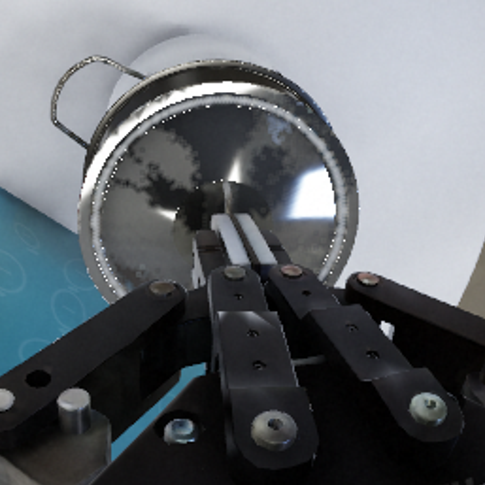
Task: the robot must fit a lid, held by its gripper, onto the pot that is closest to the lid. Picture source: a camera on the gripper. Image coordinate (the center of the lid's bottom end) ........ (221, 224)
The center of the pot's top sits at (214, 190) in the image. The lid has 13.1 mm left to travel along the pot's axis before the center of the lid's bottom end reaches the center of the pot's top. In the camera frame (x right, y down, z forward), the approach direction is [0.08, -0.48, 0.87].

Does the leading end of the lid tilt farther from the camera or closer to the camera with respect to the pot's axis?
Farther

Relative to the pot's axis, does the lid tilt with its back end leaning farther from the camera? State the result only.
No

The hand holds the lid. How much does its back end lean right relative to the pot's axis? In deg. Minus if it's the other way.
3

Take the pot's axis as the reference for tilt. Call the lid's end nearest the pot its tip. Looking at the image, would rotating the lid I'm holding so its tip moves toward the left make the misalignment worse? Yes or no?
Yes

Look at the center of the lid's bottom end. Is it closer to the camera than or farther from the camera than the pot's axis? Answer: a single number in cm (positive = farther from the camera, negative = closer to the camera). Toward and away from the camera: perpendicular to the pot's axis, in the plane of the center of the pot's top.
0.68

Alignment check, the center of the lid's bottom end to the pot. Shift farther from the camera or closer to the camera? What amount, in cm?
Closer, 0.68 cm
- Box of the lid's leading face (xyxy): [96, 99, 340, 330]
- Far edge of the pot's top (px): (234, 292)
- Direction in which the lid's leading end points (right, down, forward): [0.06, -0.33, 0.94]
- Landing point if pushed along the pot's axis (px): (218, 206)
